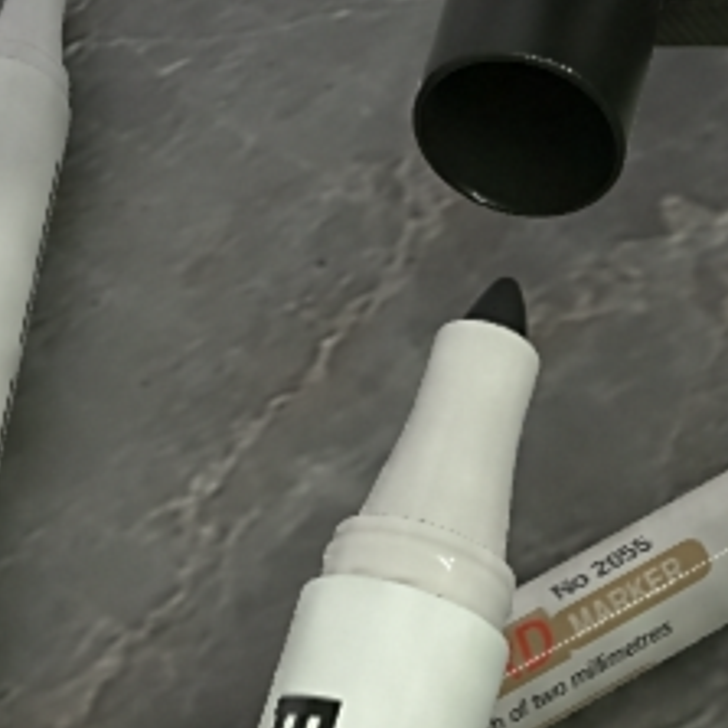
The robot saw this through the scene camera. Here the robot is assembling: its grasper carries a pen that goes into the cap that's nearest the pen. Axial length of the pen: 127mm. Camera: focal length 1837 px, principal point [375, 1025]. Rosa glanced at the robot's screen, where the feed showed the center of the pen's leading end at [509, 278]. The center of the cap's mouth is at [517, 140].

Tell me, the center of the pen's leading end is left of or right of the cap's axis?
Right

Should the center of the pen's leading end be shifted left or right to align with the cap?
Left

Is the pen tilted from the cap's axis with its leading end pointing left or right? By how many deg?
Right, 2°

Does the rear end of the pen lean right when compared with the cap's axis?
No

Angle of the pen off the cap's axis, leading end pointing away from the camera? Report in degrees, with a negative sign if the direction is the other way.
-9

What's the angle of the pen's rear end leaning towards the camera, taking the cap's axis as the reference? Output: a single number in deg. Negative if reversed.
-9

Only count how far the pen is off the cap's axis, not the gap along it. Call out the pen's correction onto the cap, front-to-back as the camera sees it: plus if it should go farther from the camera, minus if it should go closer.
-2.3 mm

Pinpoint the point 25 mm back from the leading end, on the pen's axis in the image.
[400, 640]

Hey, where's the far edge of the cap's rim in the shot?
[500, 205]

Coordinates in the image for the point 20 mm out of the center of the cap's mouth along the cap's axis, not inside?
[444, 404]

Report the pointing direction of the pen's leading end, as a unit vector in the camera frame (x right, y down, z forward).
[0.28, -0.95, 0.10]

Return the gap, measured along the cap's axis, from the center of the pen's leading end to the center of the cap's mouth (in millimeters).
8.3 mm

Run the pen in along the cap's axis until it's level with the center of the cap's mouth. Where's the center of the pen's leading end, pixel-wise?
[538, 173]
